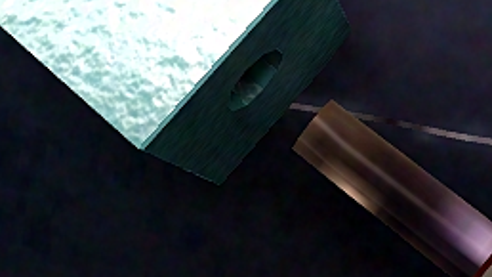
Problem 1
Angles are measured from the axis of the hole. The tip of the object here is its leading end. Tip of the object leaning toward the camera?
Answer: Yes

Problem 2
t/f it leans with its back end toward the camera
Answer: false

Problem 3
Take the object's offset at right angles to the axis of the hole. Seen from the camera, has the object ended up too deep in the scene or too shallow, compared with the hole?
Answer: Too shallow
